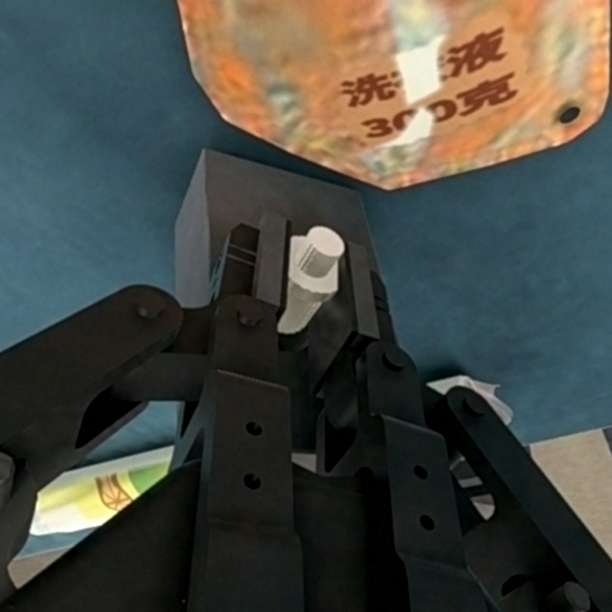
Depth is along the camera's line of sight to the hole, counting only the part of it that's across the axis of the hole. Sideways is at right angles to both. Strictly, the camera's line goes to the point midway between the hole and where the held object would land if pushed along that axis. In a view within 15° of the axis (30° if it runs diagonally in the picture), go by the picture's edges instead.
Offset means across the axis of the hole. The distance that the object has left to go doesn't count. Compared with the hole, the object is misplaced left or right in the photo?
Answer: Left
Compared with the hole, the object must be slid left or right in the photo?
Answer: Right
